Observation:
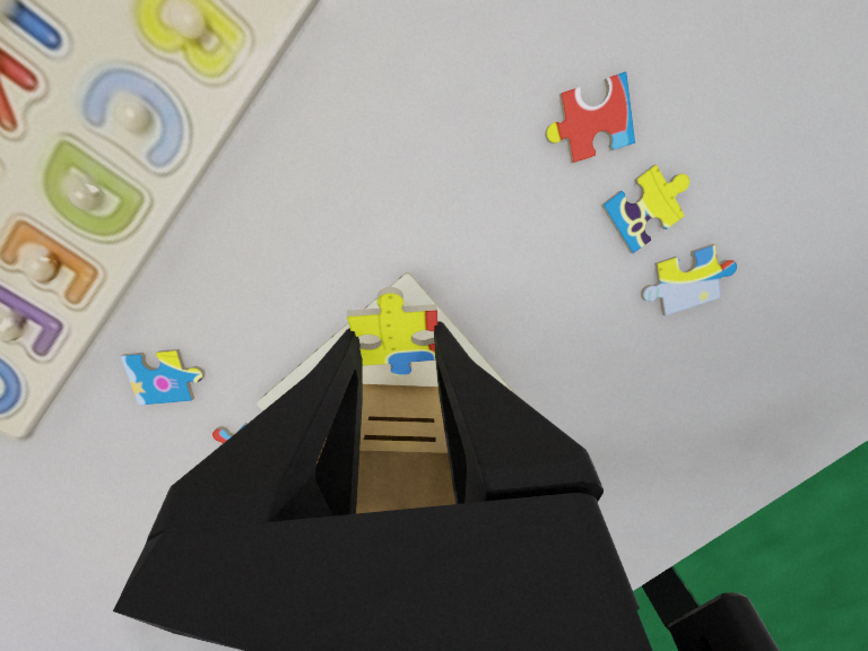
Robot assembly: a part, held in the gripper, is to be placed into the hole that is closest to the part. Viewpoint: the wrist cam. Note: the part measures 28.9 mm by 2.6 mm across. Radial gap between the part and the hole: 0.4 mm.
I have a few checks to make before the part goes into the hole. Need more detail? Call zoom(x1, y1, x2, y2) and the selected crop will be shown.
zoom(330, 220, 580, 470)
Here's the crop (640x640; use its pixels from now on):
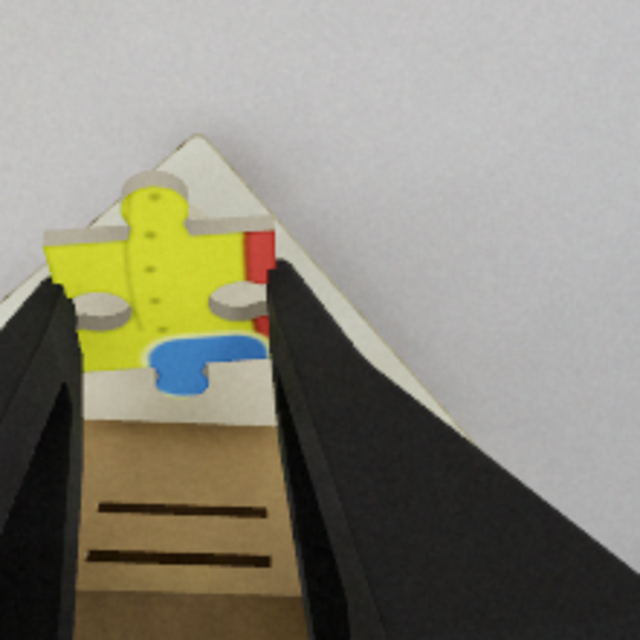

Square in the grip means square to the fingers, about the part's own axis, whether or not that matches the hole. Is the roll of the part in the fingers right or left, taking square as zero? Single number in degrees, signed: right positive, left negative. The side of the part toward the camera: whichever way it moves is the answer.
0

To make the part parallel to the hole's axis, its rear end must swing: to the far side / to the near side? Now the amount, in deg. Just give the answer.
34° to the far side

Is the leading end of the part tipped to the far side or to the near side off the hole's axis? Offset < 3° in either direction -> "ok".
Far side

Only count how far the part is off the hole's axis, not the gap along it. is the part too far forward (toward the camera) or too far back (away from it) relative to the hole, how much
too far back, 4 mm

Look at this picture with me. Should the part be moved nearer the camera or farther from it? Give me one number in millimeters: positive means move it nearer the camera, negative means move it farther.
+4 mm

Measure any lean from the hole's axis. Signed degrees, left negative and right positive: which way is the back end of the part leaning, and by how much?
-6°

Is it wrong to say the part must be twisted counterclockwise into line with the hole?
Yes

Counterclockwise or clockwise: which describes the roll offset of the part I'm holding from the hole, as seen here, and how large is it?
Counterclockwise, 3°.

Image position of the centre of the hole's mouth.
(179, 558)

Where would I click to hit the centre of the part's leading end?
(184, 391)

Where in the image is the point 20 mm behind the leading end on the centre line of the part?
(172, 315)

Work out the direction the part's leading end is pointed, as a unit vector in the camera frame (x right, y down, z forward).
[0.02, 0.62, 0.78]

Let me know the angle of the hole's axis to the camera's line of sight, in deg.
56

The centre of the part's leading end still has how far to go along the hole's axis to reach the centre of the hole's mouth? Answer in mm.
28 mm

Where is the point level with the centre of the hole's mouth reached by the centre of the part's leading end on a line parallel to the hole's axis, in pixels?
(178, 544)

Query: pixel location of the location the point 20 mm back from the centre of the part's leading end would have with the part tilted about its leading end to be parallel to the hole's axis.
(189, 269)
